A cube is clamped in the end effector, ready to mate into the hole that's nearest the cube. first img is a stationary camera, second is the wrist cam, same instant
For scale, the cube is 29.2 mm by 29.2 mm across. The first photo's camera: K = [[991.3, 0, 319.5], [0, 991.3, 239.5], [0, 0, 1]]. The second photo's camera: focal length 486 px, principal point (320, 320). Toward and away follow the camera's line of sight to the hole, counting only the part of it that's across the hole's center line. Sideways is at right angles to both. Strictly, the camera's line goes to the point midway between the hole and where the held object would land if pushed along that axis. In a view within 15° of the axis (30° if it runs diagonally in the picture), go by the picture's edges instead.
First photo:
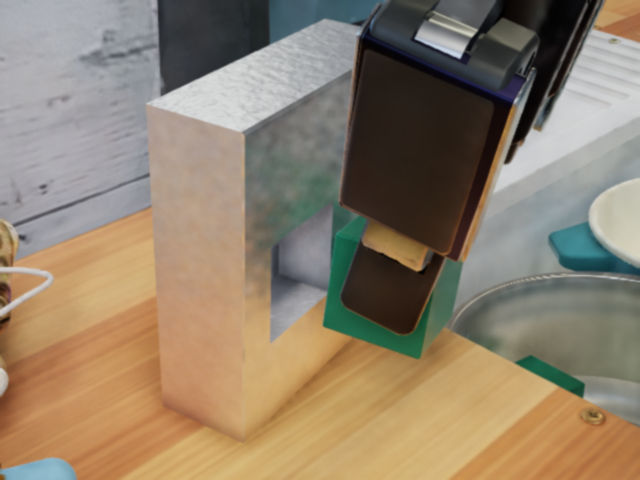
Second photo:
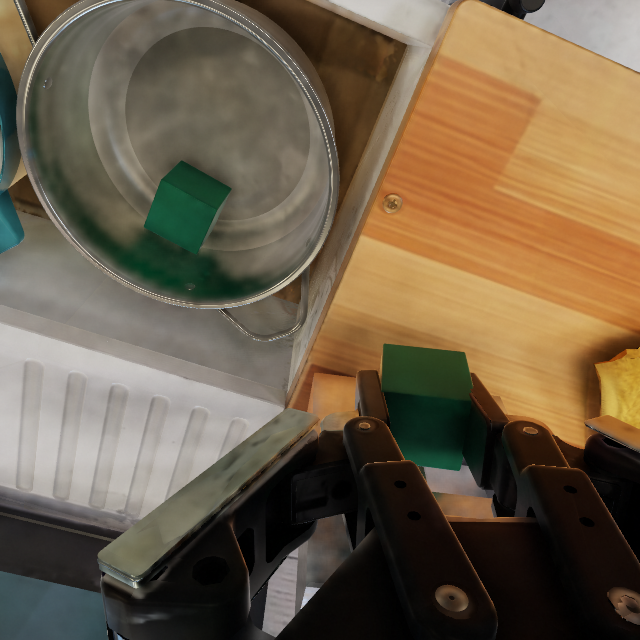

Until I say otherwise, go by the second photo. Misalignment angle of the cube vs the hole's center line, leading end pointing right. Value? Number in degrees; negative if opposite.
7
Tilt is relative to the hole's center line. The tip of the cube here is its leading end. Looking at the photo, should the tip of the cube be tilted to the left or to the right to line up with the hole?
To the left.
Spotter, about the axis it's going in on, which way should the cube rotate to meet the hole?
Counterclockwise
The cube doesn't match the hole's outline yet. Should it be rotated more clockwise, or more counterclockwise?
It should be rotated more counterclockwise.
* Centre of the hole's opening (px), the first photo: (302, 271)
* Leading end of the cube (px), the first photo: (349, 262)
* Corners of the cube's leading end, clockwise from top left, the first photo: (335, 232), (375, 200), (361, 288), (321, 327)
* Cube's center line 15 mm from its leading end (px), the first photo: (397, 277)
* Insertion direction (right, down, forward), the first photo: [-0.85, -0.29, 0.44]
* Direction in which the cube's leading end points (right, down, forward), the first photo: [-0.90, -0.28, 0.33]
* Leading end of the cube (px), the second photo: (414, 436)
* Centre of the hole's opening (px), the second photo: (462, 461)
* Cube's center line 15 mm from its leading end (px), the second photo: (420, 403)
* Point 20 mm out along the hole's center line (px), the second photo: (480, 420)
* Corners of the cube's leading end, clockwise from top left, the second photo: (375, 406), (451, 415), (460, 472), (371, 460)
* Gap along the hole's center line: 4 mm
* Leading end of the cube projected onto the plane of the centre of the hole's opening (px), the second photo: (411, 445)
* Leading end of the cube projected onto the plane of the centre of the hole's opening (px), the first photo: (335, 257)
